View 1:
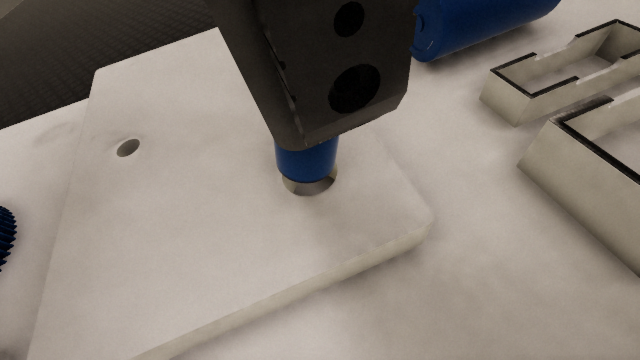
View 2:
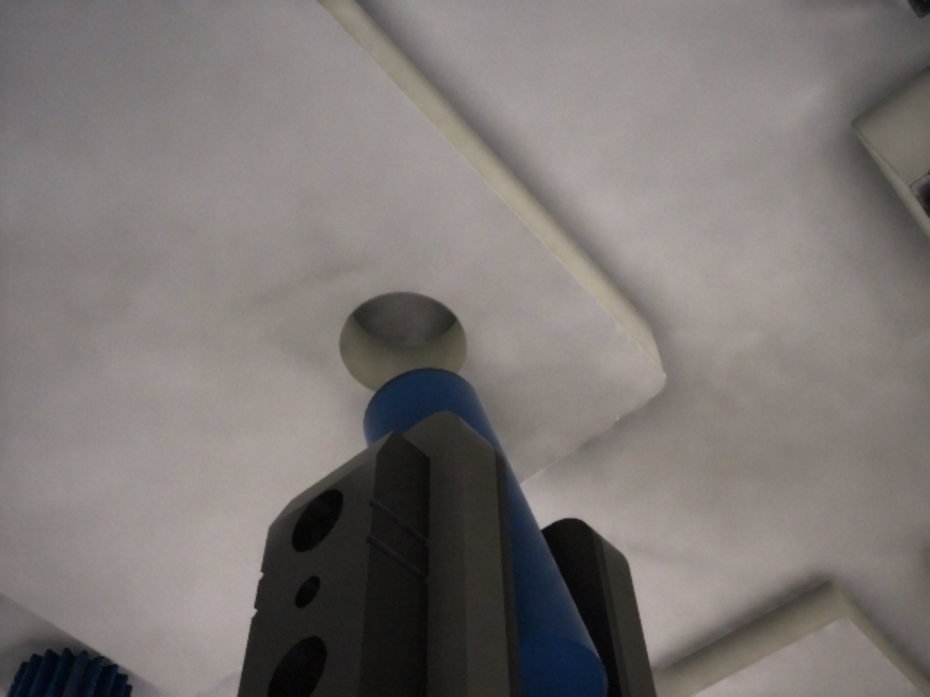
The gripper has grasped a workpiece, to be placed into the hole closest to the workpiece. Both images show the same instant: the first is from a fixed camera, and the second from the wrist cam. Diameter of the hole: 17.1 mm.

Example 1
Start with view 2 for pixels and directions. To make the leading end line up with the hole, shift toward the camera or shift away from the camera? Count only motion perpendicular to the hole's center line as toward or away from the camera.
toward

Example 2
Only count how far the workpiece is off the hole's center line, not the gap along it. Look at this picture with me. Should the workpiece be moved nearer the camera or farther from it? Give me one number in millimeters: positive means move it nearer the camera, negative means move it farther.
+3.6 mm

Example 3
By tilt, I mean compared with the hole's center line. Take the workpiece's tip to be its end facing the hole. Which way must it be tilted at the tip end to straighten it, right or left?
right

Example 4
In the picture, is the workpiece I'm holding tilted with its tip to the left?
Yes

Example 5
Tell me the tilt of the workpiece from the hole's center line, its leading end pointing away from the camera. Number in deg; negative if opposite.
7

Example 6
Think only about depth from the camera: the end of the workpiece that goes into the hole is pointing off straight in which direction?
Away from the camera

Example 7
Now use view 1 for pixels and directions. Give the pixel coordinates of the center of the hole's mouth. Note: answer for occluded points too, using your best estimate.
[309, 171]

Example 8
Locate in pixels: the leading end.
[305, 160]

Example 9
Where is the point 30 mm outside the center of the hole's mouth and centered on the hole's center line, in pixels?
[282, 91]

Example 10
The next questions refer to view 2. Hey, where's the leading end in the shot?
[422, 418]

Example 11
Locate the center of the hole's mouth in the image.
[403, 347]

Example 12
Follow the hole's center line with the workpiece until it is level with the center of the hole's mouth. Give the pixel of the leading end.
[423, 370]

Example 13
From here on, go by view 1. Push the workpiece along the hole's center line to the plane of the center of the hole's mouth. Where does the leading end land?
[313, 183]
